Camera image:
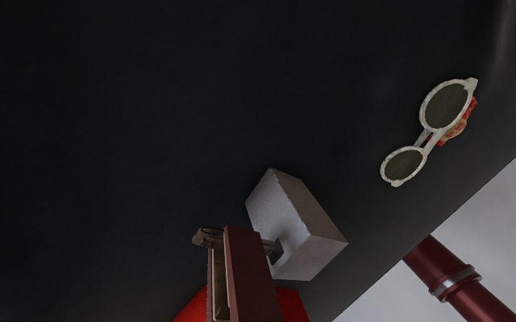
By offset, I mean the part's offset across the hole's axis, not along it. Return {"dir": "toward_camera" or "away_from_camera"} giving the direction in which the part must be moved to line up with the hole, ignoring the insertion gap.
{"dir": "toward_camera"}
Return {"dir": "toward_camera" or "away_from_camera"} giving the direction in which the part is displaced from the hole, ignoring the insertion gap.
{"dir": "away_from_camera"}
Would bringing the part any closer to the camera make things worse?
No
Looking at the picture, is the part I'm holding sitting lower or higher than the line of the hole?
higher
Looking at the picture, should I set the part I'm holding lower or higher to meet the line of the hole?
lower
